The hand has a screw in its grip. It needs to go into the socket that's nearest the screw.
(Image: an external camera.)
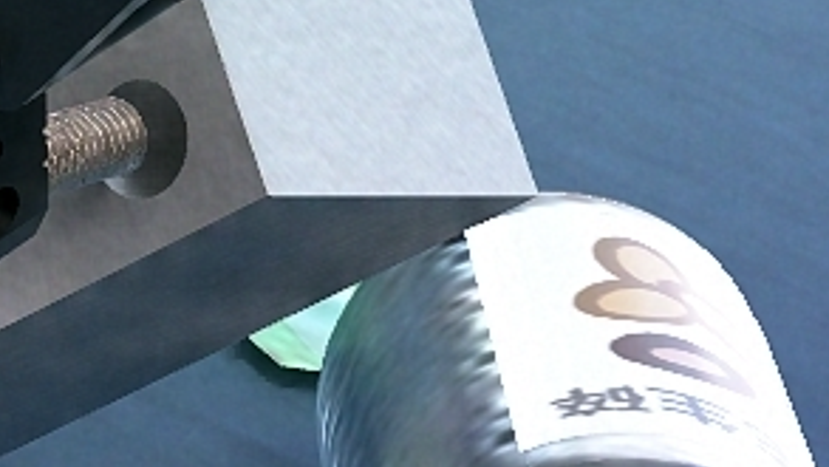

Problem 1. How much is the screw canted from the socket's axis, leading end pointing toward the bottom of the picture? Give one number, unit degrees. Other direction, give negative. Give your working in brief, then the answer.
Leading end at (124, 133)
10 mm back along its center line: (55, 152)
If it were straight, that would be at (64, 132)
The difference has a component of 20.8 px toward the bottom of the picture
At about 10.16 px/mm, that's 20.8 / 10.16 = 2.0 mm
Its tail end leans asin(2.0 / 10) = 12° that way, so its leading end points toward the top of the picture
So: -12
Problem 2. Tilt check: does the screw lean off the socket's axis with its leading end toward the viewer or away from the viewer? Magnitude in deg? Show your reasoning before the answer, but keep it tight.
Leading end at (124, 133)
10 mm back along its center line: (55, 152)
If it were straight, that would be at (64, 132)
The difference has a component of 10.3 px away from the viewer
At about 8.14 px/mm, that's 10.3 / 8.14 = 1.3 mm
Its tail end leans asin(1.3 / 10) = 7° that way, so its leading end points toward the viewer
So: 7° toward
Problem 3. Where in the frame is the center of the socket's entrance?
(139, 139)
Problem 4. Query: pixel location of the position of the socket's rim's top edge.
(140, 79)
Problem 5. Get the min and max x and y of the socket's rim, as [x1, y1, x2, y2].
[91, 79, 187, 199]
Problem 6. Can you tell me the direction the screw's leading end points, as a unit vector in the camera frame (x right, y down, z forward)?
[0.66, -0.19, 0.72]
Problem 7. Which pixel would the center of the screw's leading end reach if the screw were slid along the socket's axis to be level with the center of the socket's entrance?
(135, 133)
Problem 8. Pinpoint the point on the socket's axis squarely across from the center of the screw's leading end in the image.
(127, 139)
